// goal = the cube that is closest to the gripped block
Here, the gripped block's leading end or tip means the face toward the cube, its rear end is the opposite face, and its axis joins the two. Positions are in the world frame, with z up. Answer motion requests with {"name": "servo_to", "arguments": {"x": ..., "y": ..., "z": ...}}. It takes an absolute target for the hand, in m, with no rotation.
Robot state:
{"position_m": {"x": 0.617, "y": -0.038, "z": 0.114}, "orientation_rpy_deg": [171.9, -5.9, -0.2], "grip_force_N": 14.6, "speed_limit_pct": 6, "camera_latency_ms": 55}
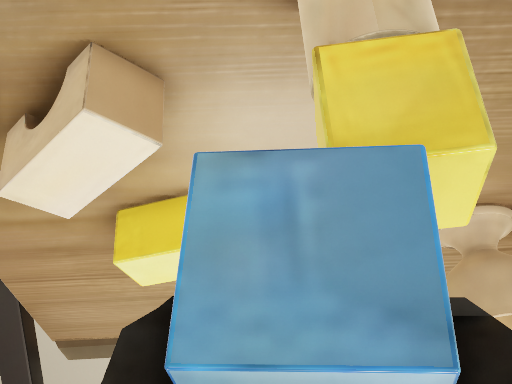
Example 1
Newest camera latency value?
55 ms
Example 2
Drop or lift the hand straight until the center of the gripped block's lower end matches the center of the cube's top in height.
{"name": "servo_to", "arguments": {"x": 0.617, "y": -0.038, "z": 0.098}}
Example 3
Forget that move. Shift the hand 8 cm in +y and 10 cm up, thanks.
{"name": "servo_to", "arguments": {"x": 0.617, "y": 0.042, "z": 0.214}}
